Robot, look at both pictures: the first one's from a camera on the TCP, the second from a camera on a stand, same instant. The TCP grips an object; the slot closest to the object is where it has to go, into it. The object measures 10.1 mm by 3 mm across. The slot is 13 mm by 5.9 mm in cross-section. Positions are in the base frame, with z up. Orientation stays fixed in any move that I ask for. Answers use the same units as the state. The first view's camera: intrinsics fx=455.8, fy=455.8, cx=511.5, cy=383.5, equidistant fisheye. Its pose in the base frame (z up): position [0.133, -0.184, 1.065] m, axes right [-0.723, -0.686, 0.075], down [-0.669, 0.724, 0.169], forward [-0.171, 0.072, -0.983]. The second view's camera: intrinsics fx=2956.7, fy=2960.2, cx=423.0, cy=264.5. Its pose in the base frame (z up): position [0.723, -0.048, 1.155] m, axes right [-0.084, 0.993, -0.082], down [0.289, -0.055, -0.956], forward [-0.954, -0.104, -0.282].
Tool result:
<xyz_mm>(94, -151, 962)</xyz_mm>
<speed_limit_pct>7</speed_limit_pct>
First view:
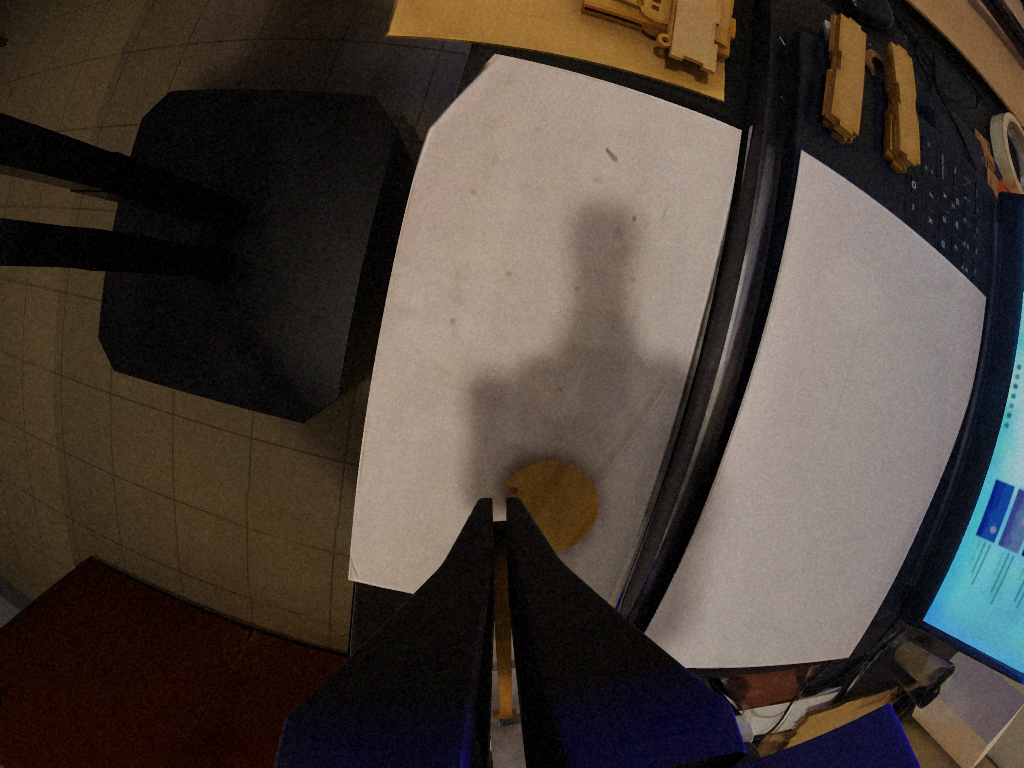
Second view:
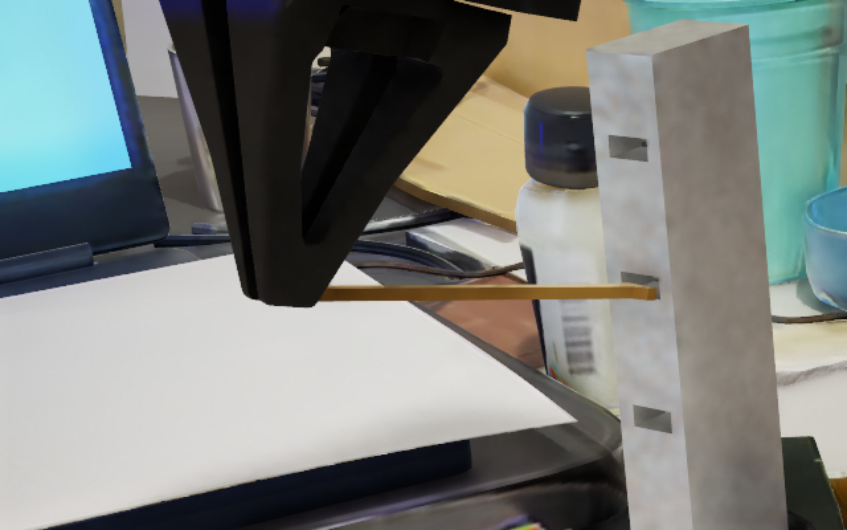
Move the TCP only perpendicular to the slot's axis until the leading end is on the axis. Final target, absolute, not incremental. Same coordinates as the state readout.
(92, -154, 962)
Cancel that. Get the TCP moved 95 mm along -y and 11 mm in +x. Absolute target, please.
(105, -246, 962)
